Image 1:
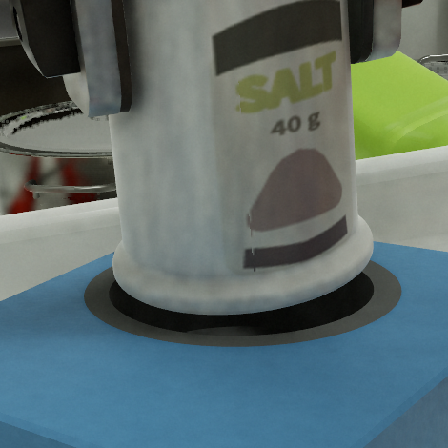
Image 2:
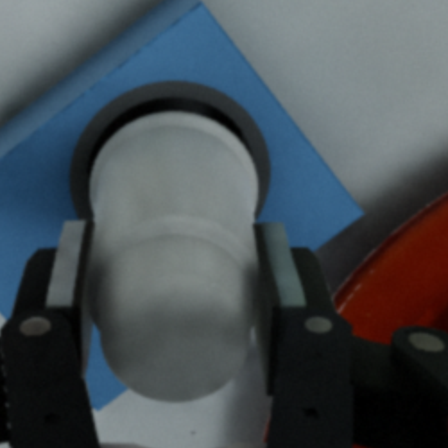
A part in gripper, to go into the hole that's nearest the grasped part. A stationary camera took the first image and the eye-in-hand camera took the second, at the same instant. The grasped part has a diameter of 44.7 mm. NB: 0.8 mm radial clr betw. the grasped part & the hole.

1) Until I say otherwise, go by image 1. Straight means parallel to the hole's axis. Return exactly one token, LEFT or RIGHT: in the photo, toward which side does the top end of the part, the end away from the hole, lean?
LEFT
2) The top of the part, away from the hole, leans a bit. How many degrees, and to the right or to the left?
4.1° to the left
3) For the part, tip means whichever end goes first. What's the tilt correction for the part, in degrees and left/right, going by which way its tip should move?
4.1° left
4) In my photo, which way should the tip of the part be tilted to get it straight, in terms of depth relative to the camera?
Toward the camera
